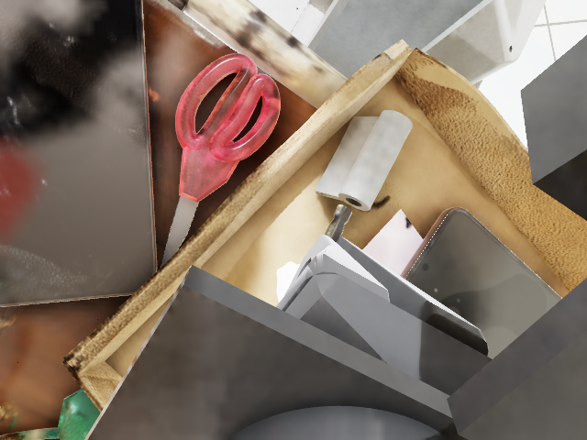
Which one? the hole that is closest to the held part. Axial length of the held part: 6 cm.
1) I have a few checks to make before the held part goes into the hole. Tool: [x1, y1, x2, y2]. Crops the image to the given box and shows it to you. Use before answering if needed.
[310, 140, 410, 240]
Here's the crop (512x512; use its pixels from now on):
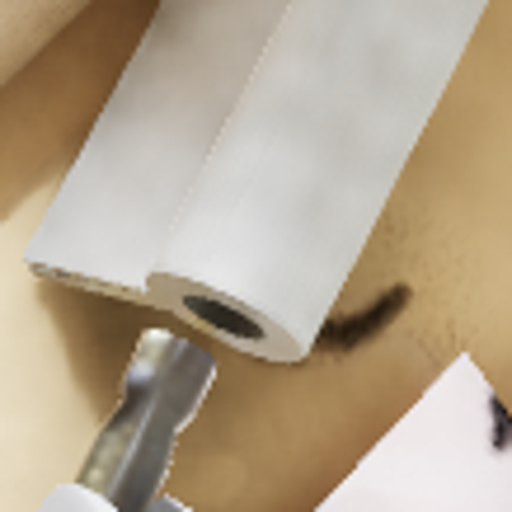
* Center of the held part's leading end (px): (184,342)
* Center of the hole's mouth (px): (223,317)
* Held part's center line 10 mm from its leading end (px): (130,450)
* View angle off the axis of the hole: 75°
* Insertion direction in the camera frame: [0.47, -0.87, 0.16]
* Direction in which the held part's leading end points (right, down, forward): [0.46, -0.87, 0.18]
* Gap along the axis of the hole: 4 mm
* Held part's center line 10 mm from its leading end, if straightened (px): (128,449)
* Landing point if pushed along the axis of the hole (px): (206,301)
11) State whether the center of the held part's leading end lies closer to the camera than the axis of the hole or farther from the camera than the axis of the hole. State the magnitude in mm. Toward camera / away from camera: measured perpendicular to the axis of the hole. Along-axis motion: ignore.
2 mm closer
